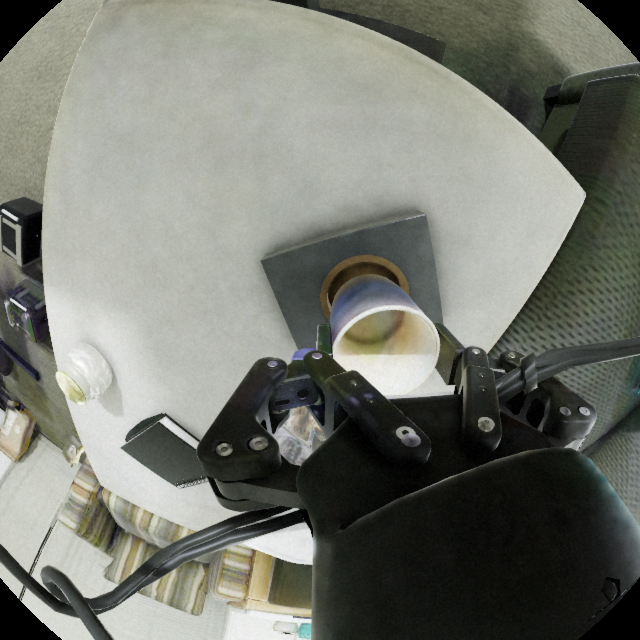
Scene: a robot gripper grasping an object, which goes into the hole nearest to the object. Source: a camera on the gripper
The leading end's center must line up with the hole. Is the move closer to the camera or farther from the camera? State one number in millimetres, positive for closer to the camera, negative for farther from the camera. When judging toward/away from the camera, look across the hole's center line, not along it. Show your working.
Leading end at (368, 308), hole at (365, 298)
Gap along the axis ≈ 19.2 mm
Pushed straight in, it lands at (365, 297)
Its miss has a component of 0.9 px closer to the camera
Scale that way ≈ 1.13 px/mm
Offset = 0.9 / 1.13 = 0.8 mm
Answer: -0.8
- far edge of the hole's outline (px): (371, 330)
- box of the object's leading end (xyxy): [332, 273, 402, 339]
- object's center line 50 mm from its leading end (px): (381, 343)
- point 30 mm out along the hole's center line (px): (368, 316)
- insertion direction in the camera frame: [0.06, -0.48, 0.87]
